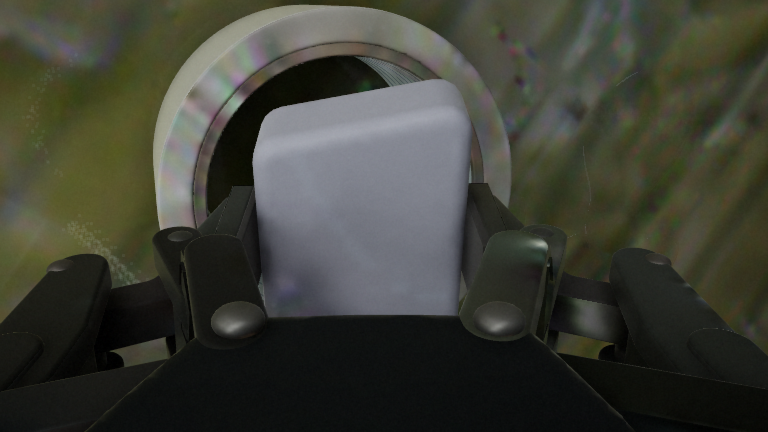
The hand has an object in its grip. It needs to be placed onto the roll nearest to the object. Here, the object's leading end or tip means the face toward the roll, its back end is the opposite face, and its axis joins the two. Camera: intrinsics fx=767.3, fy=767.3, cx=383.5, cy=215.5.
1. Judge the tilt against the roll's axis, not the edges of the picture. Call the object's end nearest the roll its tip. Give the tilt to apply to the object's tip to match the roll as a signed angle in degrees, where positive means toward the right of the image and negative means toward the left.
-14.7°
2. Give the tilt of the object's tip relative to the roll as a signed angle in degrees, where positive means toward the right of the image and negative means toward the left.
+14.7°
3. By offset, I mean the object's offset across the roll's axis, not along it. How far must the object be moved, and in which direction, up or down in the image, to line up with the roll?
1 mm up
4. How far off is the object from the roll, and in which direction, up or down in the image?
1 mm down
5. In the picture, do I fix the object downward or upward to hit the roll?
Fix it upward in the picture.
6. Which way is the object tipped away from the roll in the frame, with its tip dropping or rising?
rising
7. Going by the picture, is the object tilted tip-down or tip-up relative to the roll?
tip-up
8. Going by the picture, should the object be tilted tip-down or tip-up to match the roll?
tip-down
